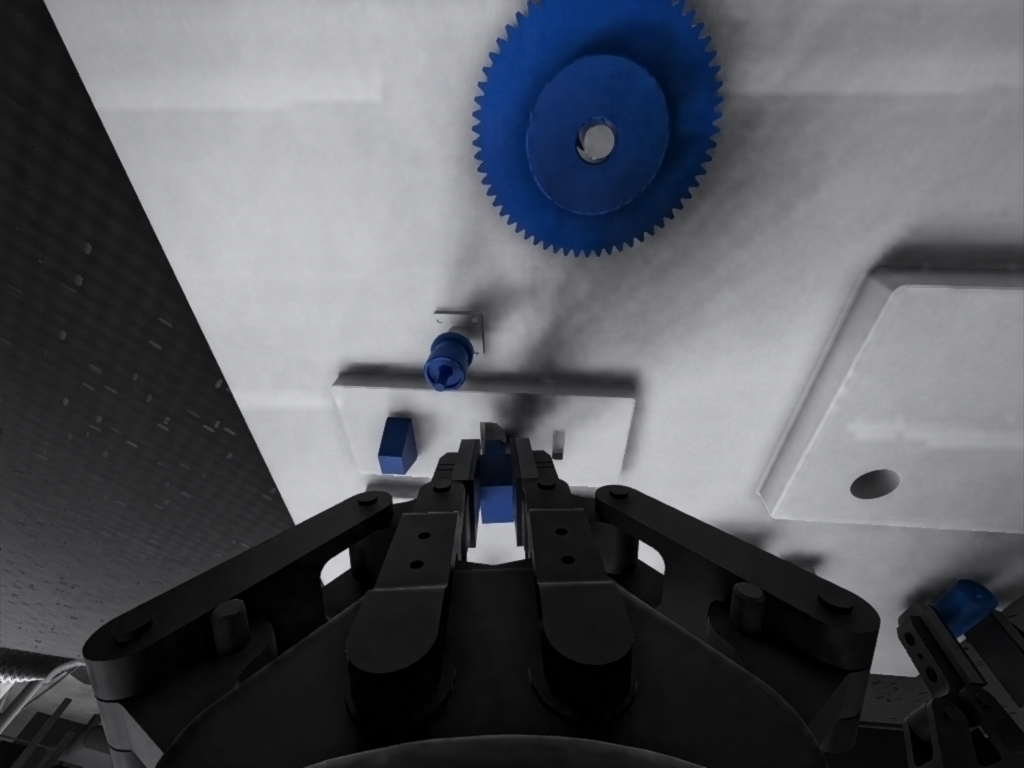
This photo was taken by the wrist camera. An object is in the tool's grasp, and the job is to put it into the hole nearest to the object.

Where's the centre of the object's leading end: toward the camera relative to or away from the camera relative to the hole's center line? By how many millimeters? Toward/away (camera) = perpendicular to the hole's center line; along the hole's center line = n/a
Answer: Away, 5.2 mm

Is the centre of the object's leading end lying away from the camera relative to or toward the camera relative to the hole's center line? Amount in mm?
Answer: Away, 5.2 mm

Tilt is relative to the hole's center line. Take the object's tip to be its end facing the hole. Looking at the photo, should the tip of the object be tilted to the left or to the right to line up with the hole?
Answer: To the right.
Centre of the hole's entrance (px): [492, 440]
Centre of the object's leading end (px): [496, 454]
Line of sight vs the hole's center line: 44°
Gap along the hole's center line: 2.4 mm
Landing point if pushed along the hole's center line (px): [496, 450]
